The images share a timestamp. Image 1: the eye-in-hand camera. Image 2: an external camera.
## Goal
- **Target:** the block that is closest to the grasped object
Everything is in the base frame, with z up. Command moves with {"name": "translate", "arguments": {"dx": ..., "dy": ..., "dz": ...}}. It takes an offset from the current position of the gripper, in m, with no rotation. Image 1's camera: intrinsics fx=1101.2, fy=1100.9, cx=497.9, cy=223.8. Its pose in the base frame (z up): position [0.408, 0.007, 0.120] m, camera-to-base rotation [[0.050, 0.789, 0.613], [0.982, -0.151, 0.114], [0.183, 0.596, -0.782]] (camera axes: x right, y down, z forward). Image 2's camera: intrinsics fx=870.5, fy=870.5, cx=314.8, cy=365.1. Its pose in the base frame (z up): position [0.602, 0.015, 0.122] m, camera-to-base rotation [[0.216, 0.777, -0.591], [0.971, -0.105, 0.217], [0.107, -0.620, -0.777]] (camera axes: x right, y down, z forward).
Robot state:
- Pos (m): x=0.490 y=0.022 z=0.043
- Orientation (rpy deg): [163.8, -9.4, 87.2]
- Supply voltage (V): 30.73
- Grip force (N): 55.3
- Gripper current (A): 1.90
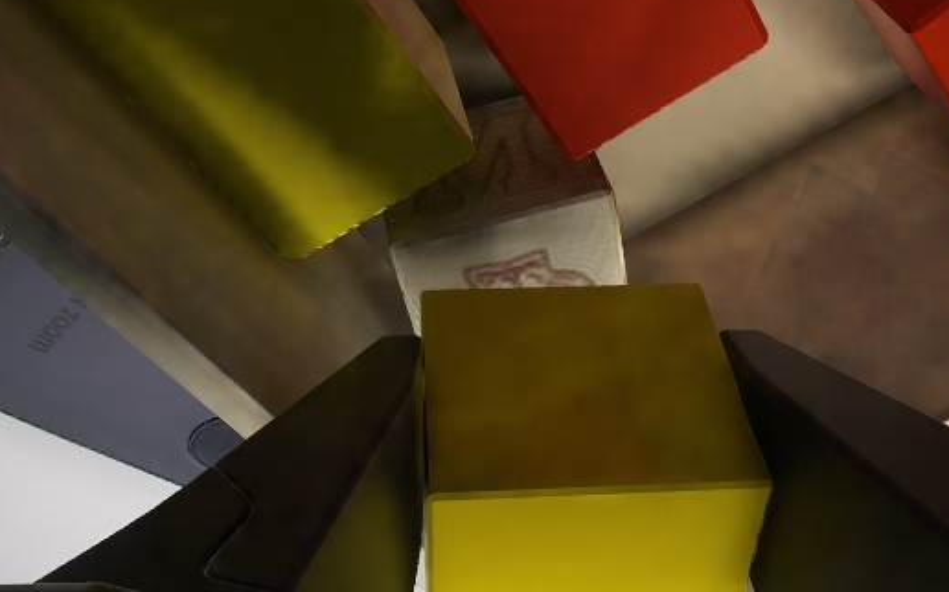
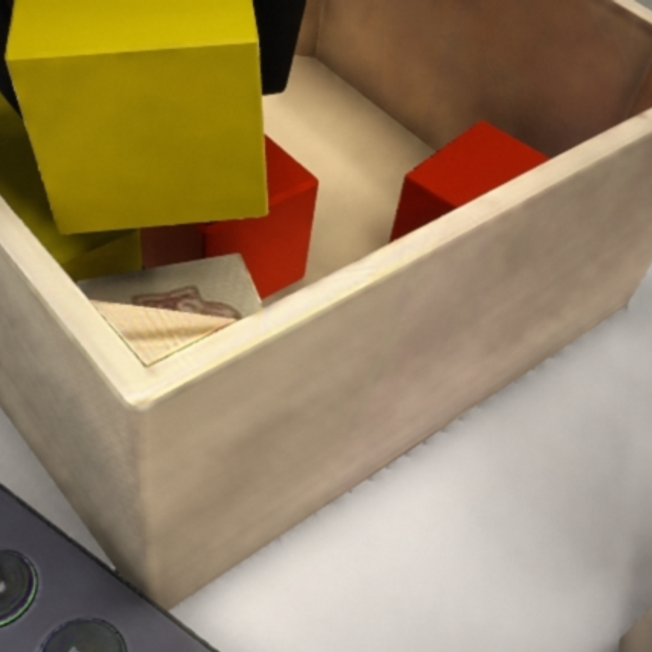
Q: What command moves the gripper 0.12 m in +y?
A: {"name": "translate", "arguments": {"dx": 0.000, "dy": 0.120, "dz": 0.000}}

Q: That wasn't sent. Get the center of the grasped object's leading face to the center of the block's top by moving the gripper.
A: {"name": "translate", "arguments": {"dx": 0.010, "dy": 0.001, "dz": -0.025}}
